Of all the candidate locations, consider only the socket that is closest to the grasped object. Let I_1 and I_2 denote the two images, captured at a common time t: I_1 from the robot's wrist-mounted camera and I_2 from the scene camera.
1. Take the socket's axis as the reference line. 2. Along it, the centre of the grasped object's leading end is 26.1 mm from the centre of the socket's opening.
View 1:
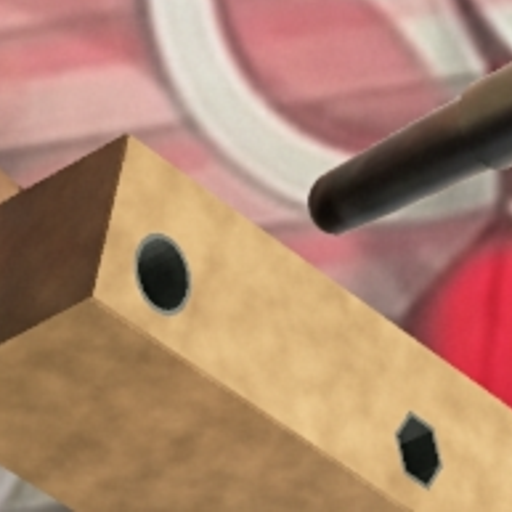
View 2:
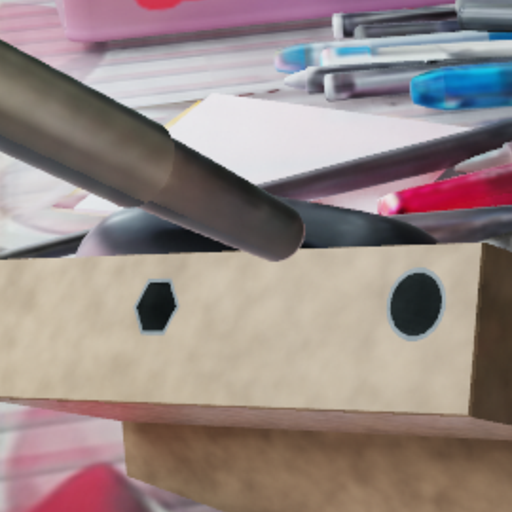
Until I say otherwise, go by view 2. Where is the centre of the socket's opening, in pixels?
(415, 304)
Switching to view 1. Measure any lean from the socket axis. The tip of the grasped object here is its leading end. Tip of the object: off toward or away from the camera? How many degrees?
Away, 7°
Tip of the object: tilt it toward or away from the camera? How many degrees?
Toward, 7°
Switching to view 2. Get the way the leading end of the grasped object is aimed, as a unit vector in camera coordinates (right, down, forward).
[0.53, 0.38, 0.76]
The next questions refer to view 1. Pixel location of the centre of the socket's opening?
(163, 274)
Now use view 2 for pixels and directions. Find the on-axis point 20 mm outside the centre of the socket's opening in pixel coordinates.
(313, 275)
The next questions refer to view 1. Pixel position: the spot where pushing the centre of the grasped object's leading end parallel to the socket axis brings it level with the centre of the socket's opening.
(154, 297)
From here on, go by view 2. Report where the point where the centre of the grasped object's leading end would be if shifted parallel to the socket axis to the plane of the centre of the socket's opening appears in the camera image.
(421, 278)
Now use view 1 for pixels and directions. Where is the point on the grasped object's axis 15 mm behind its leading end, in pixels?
(418, 161)
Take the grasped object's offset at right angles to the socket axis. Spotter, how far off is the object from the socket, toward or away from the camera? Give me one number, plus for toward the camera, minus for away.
+2.7 mm
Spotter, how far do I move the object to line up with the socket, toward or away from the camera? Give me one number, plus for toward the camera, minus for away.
-2.7 mm
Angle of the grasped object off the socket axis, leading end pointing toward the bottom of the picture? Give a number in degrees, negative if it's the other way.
-1
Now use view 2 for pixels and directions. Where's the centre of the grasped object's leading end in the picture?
(286, 237)
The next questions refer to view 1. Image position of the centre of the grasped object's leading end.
(324, 208)
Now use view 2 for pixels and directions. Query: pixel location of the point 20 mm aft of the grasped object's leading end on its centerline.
(174, 182)
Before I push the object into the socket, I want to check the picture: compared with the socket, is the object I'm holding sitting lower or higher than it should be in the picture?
higher
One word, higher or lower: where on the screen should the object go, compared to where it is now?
lower
